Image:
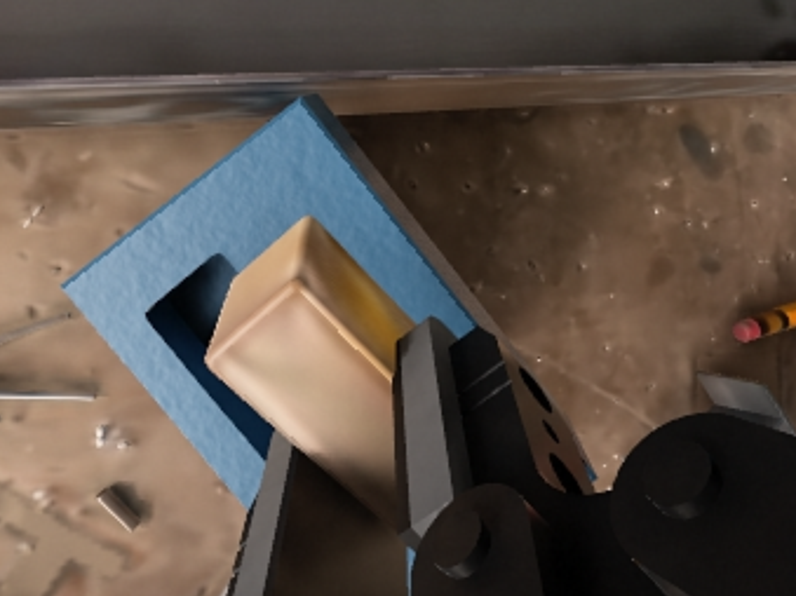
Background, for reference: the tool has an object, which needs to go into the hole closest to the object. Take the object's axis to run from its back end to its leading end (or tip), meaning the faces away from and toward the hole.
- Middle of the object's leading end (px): [395, 372]
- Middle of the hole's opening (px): [277, 401]
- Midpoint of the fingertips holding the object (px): [399, 446]
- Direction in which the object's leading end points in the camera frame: [-0.02, -0.34, 0.94]
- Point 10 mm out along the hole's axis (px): [268, 425]
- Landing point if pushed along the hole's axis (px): [396, 314]
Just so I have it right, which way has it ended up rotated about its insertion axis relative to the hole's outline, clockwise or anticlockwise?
Anticlockwise
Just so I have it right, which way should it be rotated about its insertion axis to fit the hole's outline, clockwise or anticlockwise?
Clockwise
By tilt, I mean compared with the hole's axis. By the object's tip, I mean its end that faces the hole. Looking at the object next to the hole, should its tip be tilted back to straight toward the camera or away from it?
Its tip should be tilted back away from the camera.
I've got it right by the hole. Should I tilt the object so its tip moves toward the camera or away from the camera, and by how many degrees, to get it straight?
Tip away from the camera, 11°
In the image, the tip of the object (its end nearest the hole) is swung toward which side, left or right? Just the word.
left
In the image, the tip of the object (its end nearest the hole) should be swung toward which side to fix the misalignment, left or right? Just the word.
right
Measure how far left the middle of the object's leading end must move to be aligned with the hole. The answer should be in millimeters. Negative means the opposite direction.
19
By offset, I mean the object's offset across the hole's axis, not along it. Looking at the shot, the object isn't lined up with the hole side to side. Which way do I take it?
Left
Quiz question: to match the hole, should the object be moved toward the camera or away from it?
Away from it
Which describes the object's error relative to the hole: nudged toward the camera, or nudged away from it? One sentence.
It's nudged toward the camera.
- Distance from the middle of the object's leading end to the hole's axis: 30 mm
